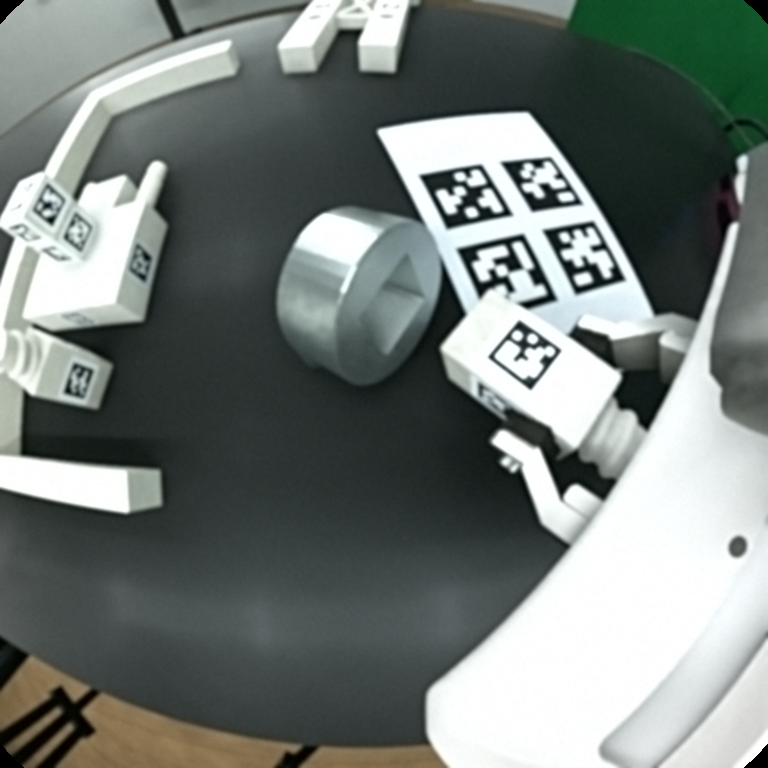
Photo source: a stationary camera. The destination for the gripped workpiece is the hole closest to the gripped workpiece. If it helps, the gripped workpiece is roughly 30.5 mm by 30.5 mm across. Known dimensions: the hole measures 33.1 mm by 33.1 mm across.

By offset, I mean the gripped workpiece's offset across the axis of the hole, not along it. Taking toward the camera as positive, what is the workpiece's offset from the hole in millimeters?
-8.4 mm

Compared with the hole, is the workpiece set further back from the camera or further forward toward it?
Further back

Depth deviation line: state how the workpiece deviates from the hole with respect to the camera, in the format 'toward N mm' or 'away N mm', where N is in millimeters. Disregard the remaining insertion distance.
away 8.4 mm

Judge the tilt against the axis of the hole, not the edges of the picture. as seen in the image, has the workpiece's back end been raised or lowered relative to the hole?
it's been lowered.
